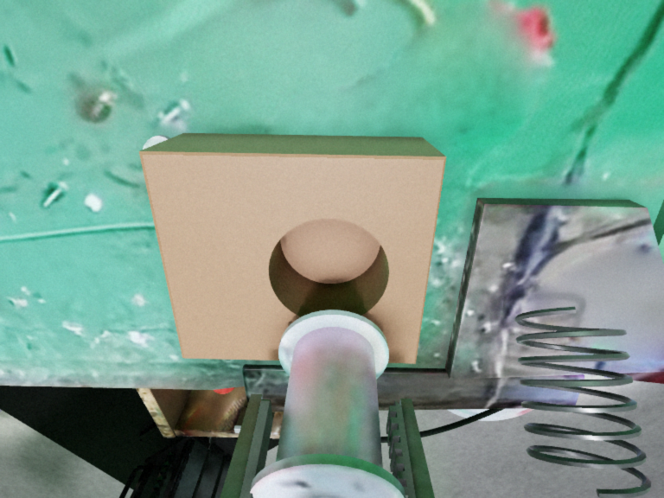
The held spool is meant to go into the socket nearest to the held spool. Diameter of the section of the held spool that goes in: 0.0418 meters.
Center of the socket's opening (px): (328, 274)
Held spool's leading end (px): (333, 351)
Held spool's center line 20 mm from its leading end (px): (332, 396)
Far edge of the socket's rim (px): (327, 323)
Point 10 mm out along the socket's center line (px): (327, 289)
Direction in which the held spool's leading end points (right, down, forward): [0.03, -0.52, 0.86]
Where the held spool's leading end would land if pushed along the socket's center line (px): (333, 343)
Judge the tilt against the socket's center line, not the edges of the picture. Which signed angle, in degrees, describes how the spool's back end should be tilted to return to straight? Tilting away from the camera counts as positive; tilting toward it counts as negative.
-5°
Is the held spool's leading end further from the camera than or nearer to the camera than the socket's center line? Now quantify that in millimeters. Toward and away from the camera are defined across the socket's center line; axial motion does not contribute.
31.4 mm further
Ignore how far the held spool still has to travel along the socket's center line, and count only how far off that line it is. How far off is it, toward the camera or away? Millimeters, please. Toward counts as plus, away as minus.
-31.4 mm
